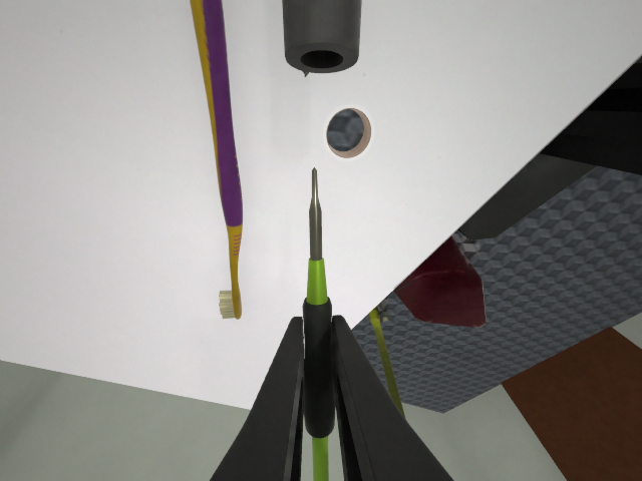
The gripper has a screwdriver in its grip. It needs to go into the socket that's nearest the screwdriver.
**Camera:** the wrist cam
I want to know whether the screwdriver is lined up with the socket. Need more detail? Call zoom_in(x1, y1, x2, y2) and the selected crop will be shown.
zoom_in(130, 0, 460, 330)
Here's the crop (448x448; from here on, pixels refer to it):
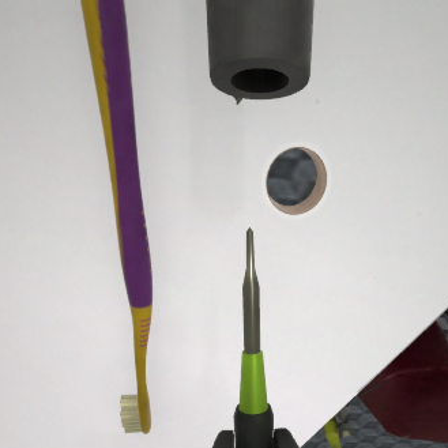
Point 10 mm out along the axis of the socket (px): (259, 144)
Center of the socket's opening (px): (259, 81)

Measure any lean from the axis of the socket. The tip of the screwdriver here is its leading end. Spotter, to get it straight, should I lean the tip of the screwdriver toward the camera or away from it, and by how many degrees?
Toward the camera, 9°

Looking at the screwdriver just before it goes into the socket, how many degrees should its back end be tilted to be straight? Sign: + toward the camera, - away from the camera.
-9°
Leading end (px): (249, 226)
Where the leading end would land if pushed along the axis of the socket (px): (248, 70)
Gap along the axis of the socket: 25 mm
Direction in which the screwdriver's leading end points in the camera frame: [-0.02, -0.98, -0.19]

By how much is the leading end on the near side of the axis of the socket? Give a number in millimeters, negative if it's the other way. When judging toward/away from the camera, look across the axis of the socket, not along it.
5

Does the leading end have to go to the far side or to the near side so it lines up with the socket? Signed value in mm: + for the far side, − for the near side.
5

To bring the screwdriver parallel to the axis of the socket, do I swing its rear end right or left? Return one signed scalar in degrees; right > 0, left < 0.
-1
